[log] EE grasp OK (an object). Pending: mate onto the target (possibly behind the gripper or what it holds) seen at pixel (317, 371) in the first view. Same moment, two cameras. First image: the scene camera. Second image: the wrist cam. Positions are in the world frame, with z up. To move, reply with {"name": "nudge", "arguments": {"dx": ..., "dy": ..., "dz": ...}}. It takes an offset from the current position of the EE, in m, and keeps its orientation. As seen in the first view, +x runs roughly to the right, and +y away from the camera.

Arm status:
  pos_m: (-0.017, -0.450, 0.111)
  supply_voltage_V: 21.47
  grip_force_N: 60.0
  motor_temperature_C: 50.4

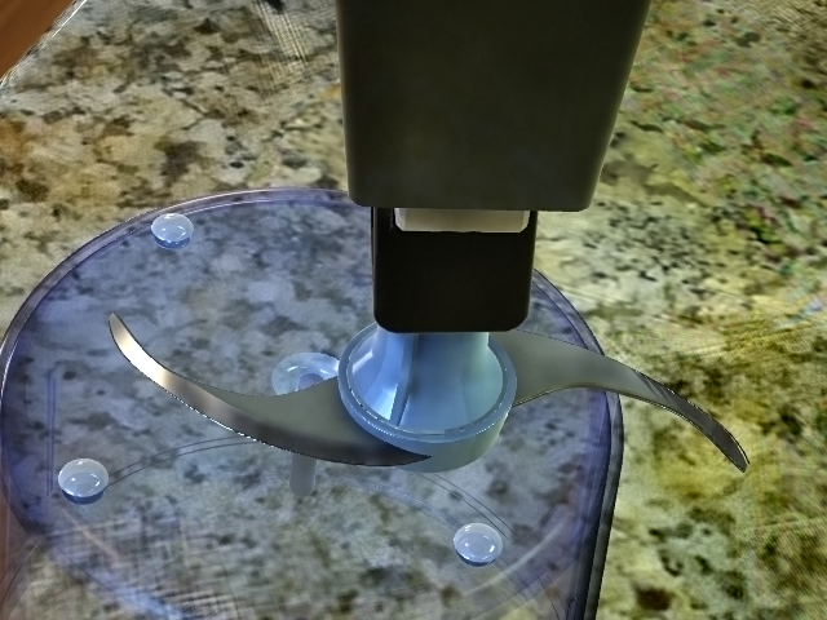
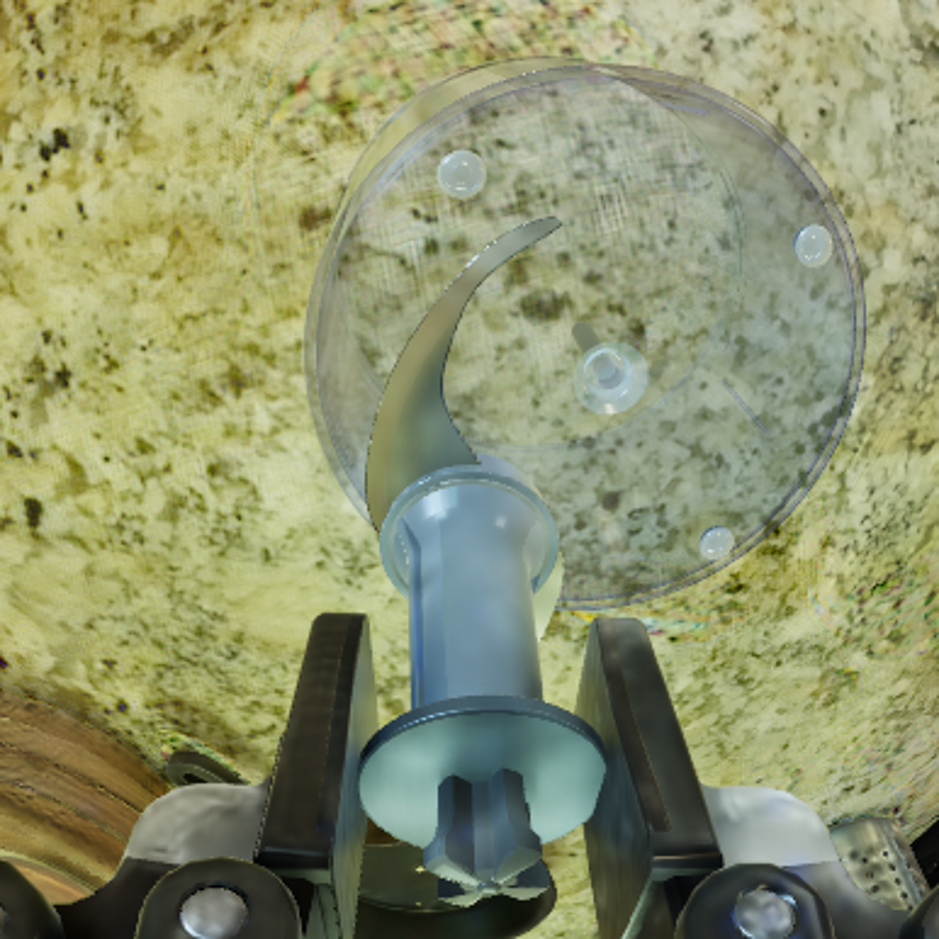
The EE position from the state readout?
(-0.017, -0.450, 0.111)
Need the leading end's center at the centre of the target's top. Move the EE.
{"name": "nudge", "arguments": {"dx": -0.016, "dy": 0.028, "dz": -0.019}}
